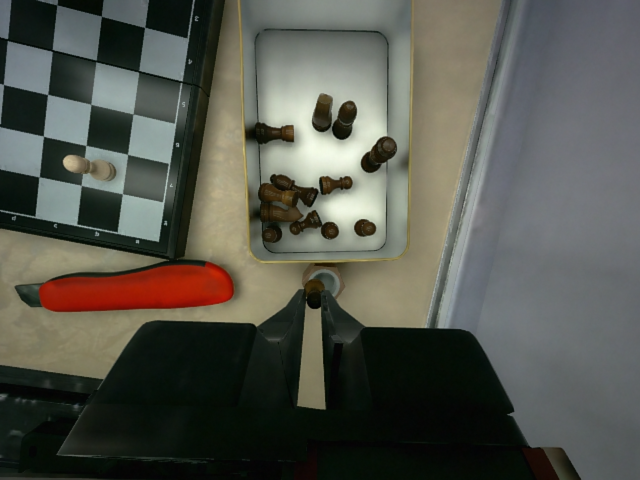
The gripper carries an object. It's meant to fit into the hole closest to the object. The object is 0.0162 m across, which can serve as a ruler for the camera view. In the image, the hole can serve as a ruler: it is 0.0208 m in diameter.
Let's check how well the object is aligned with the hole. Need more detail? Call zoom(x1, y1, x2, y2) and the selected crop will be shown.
zoom(260, 240, 360, 340)
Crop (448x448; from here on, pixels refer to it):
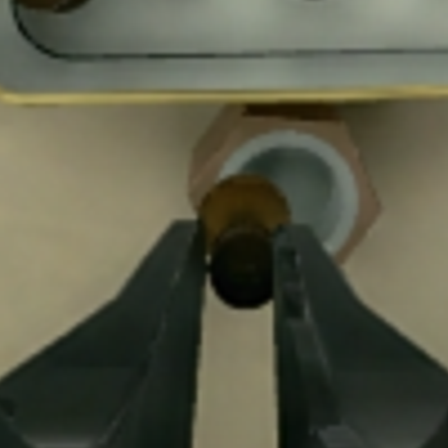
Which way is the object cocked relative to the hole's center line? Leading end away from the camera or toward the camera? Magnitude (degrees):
Toward, 3°
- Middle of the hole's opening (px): (285, 202)
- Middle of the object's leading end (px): (244, 214)
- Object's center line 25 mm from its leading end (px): (246, 274)
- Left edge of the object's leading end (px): (199, 220)
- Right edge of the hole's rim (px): (343, 194)
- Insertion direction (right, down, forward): [-0.05, -0.09, 1.00]
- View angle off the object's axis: 21°
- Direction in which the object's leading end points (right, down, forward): [-0.04, -0.14, 0.99]
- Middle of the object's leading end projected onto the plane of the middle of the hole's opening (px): (243, 207)
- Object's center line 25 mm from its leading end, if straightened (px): (247, 265)
